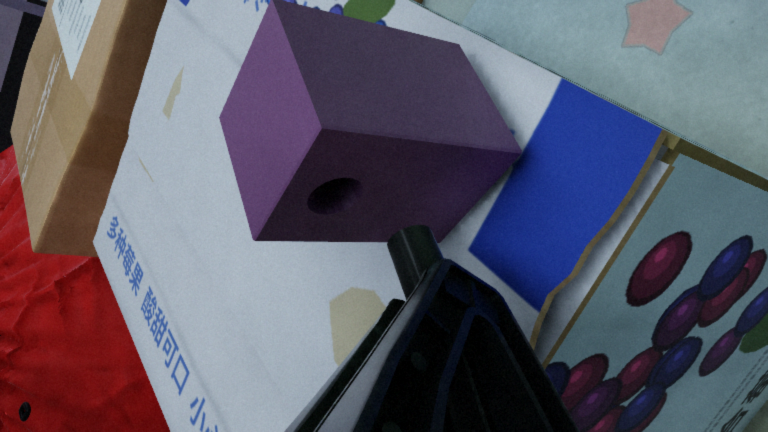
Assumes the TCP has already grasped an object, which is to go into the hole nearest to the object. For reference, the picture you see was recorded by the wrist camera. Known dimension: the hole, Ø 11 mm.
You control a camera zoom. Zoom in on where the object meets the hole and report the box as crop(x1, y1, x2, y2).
crop(280, 110, 510, 340)
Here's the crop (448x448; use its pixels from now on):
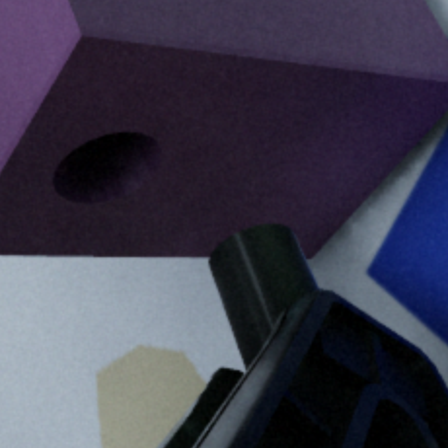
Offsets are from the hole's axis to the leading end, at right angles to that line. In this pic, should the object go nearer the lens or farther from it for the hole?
Nearer
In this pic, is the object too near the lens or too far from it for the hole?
Too far
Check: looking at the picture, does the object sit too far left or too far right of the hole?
Too far right
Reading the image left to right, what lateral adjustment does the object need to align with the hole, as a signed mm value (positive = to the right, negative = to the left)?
-10 mm
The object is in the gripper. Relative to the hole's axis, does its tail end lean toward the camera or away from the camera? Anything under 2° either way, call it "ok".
ok
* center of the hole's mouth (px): [108, 168]
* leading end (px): [251, 250]
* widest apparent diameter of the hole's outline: 113 px
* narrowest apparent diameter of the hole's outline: 63 px
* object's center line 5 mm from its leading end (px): [268, 292]
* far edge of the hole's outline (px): [121, 196]
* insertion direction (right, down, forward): [-0.33, -0.79, 0.51]
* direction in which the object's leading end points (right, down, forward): [-0.31, -0.80, 0.51]
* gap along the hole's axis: 10 mm
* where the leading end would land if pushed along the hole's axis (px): [216, 169]
